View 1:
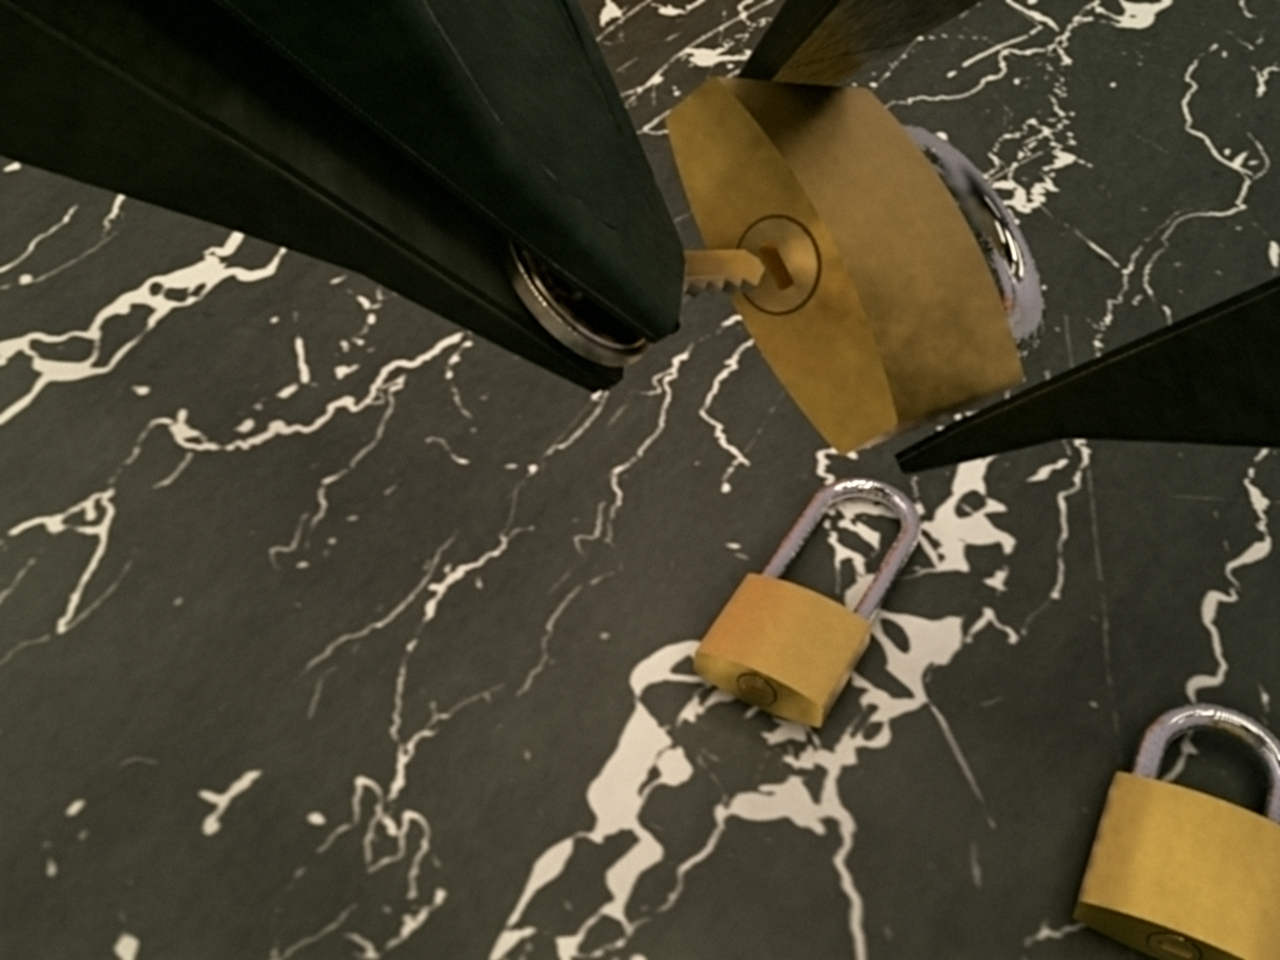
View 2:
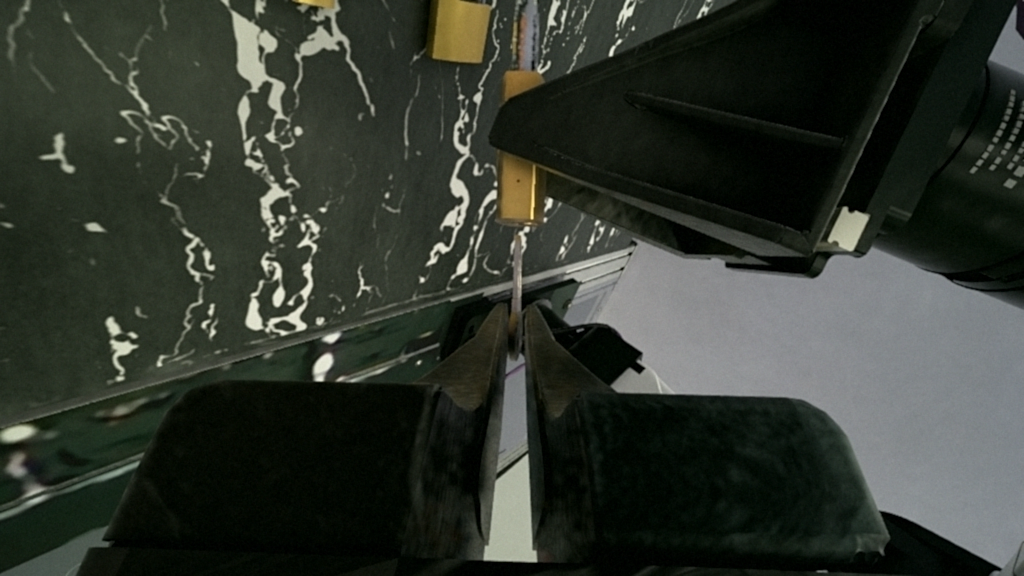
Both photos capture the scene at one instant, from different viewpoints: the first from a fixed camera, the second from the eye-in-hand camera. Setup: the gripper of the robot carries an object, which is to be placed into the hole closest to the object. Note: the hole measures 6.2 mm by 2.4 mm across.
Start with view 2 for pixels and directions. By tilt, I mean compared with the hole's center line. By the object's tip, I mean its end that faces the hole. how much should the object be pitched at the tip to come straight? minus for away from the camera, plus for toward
+2.5°
